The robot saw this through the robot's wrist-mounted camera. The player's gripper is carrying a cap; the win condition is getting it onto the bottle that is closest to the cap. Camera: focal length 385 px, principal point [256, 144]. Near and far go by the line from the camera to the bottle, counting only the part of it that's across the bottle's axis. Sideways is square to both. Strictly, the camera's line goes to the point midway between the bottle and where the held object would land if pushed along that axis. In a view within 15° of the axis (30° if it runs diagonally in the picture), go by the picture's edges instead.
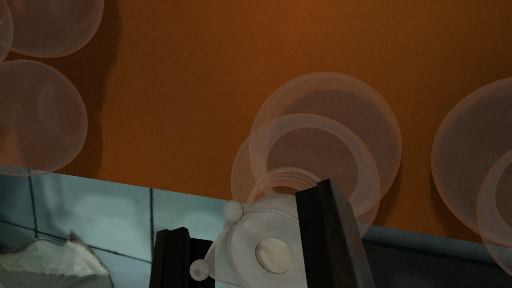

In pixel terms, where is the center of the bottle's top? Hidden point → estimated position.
[284, 222]

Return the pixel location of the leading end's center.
[284, 238]

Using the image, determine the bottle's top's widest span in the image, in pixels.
86 px

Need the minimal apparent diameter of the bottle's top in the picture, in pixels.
74 px

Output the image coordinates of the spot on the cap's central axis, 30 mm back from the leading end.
[260, 277]

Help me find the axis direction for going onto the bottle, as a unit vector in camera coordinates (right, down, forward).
[0.31, -0.29, 0.91]

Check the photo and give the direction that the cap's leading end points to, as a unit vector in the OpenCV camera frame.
[0.34, -0.20, 0.92]

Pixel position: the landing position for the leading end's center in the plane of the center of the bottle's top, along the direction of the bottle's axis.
[289, 229]

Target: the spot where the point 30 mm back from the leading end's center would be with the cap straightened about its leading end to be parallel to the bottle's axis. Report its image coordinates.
[263, 284]

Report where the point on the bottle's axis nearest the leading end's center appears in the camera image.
[280, 231]

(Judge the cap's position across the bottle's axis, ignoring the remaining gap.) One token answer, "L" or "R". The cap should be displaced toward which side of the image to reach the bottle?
L

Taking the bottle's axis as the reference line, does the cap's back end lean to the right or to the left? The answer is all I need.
Left

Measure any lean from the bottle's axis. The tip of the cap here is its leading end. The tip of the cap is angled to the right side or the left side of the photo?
It is angled to the right side.

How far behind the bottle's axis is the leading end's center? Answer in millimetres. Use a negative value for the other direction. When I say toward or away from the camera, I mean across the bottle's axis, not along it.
2

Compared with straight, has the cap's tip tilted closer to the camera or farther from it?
Farther from the camera.

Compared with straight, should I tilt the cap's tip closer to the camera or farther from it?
Closer to the camera.

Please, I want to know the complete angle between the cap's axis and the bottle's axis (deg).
5.1°
